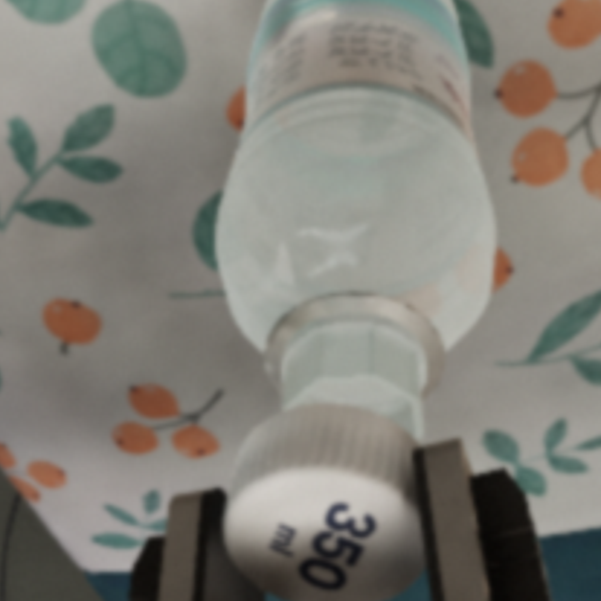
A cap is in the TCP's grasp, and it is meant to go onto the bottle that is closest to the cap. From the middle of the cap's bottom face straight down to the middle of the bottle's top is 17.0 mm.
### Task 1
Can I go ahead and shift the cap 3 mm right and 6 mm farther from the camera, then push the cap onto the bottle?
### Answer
No. Tilt the cap's tail end 4° right and 10° farther from the camera, pivoting on its leading end. Then make that move, and slide it straight on.

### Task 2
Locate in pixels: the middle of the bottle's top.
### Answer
(353,422)

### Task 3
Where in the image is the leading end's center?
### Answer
(333,478)

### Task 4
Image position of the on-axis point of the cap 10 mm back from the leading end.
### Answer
(328,525)

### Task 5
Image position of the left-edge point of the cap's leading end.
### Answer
(236,471)

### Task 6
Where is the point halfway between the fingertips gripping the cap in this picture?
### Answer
(333,537)

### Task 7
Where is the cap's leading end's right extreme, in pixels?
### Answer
(432,484)

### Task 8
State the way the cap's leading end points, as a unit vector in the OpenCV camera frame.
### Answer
[0.01, -0.41, 0.91]

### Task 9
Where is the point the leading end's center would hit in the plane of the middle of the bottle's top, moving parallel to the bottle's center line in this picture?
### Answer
(335,396)

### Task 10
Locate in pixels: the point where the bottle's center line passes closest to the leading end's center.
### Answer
(353,504)

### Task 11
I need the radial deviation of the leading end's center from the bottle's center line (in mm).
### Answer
7
